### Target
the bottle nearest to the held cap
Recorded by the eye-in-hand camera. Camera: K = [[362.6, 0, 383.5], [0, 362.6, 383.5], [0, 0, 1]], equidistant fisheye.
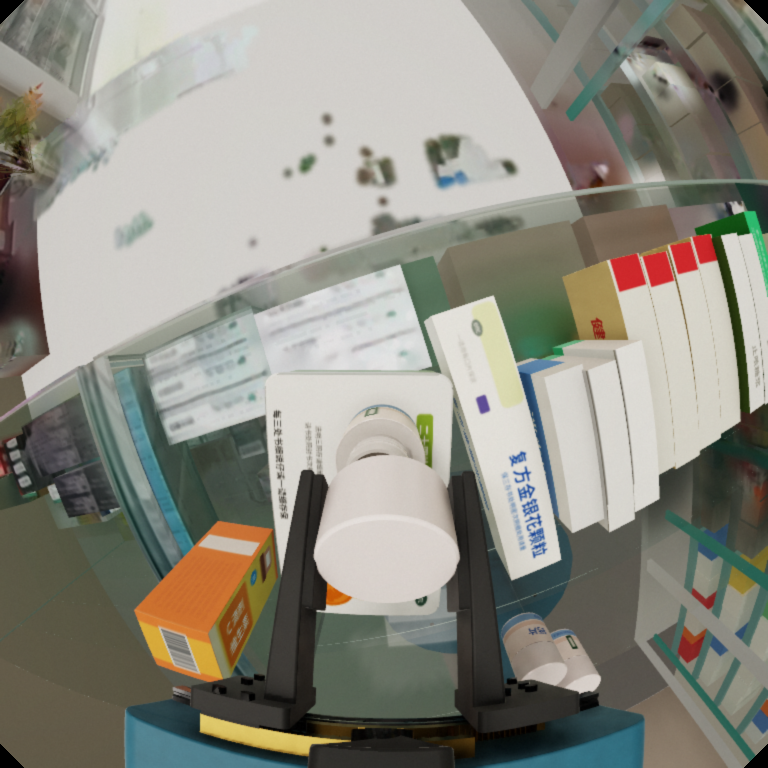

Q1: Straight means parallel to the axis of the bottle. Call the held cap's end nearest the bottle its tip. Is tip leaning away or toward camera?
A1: toward
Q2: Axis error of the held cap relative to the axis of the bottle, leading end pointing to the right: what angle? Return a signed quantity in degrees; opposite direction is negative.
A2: -1
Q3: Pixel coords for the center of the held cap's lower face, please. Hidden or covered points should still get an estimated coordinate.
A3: (387, 504)
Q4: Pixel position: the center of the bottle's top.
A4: (378, 481)
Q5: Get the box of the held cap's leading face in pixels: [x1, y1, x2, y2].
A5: [326, 454, 448, 543]
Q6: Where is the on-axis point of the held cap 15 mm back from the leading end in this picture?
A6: (387, 537)
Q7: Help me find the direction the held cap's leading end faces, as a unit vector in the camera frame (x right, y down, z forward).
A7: [0.02, -0.40, 0.92]
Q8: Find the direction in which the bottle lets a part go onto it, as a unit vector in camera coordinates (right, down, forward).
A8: [0.02, -0.11, 0.99]
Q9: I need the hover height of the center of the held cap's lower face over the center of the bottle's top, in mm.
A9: 20
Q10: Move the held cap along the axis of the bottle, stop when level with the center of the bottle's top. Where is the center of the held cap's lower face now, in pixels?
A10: (388, 481)
